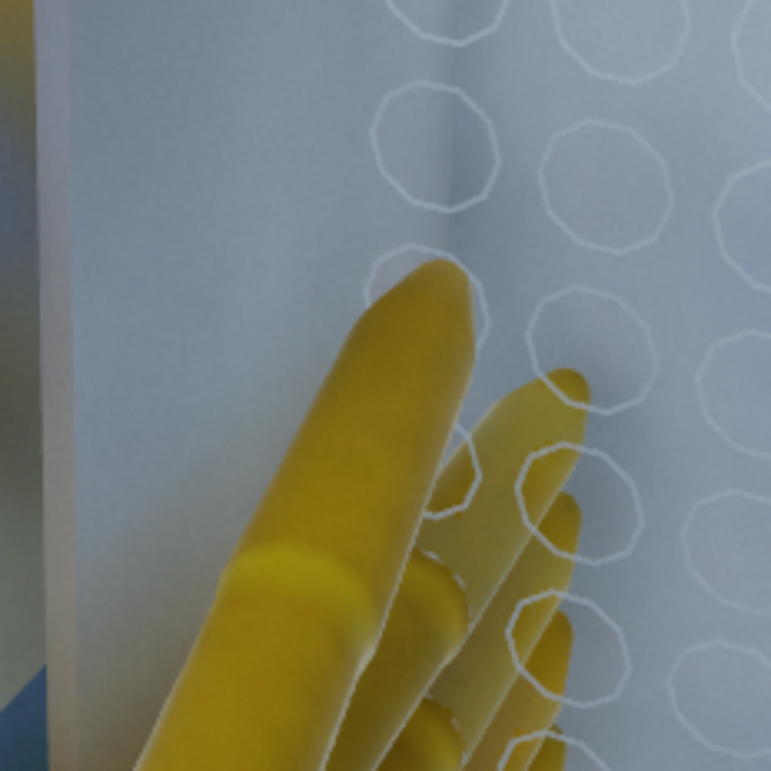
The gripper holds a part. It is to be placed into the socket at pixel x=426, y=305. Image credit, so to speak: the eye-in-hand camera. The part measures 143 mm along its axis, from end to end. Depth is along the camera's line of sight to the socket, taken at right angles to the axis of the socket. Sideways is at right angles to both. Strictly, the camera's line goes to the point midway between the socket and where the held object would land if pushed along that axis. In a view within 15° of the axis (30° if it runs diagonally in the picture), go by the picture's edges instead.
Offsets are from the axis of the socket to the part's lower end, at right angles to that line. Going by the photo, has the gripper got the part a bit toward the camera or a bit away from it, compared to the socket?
A bit toward the camera, 6 mm.
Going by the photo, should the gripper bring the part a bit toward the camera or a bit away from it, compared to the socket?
A bit away from the camera, 6 mm.
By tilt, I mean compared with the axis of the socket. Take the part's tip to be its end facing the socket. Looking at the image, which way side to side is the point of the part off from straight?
Left
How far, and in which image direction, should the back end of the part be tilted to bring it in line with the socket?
10° to the left
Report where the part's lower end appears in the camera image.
[448, 270]
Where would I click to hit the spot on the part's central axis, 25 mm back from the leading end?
[383, 425]
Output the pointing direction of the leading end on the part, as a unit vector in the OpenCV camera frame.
[0.22, -0.45, 0.87]
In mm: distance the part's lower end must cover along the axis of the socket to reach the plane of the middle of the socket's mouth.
3 mm
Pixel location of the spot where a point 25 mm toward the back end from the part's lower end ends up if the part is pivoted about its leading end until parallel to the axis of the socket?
[336, 396]
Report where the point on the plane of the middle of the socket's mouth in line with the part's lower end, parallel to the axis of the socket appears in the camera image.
[459, 258]
